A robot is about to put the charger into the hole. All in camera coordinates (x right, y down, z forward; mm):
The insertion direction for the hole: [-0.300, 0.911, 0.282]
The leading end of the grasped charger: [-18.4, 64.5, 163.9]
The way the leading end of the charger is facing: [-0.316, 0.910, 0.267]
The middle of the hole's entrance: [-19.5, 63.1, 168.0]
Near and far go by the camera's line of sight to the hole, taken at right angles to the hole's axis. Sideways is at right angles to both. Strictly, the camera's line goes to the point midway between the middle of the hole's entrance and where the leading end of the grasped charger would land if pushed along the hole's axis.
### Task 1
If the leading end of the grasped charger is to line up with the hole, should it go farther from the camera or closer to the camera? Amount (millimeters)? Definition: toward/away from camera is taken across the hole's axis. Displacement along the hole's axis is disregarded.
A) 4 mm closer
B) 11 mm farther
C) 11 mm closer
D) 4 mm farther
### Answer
D
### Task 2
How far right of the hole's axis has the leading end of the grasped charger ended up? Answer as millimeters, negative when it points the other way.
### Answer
+1
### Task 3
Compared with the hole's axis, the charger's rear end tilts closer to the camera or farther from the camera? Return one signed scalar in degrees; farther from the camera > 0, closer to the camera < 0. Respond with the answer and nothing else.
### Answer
+0.9
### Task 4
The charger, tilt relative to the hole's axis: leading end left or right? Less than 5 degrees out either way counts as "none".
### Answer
none
